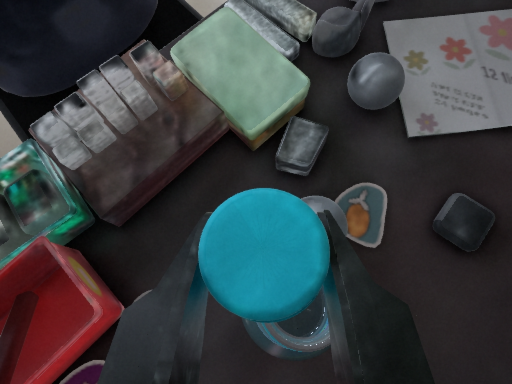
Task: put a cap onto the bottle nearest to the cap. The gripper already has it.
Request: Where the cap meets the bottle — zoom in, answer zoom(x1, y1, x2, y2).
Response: zoom(160, 134, 410, 384)
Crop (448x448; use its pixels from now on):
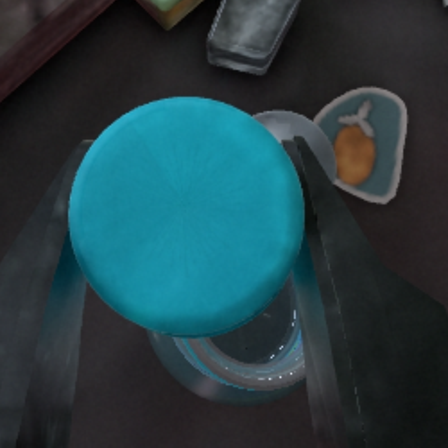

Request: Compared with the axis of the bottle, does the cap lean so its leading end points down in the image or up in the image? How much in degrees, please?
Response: 0 deg

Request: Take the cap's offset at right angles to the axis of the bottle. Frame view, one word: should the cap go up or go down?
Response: down

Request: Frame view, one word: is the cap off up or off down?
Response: up

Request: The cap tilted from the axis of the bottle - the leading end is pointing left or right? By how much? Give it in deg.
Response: 0 deg

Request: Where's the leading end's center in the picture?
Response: (190, 223)

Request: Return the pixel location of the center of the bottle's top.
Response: (260, 302)

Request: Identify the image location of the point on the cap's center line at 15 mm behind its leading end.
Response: (185, 208)

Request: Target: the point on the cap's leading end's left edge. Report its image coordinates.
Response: (84, 224)

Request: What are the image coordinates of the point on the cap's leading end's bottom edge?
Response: (191, 338)

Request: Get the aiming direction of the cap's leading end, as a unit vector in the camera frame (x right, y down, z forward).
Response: [0.07, 0.31, 0.95]

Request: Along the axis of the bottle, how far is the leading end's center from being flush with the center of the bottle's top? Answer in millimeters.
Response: Unclear when looking along the axis: probably 4 to 15 mm. A side view would help.

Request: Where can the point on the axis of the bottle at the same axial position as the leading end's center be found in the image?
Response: (264, 303)

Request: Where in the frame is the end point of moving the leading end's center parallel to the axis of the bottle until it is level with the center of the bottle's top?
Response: (192, 229)

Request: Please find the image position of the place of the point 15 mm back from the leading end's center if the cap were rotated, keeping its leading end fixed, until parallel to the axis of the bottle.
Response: (184, 209)
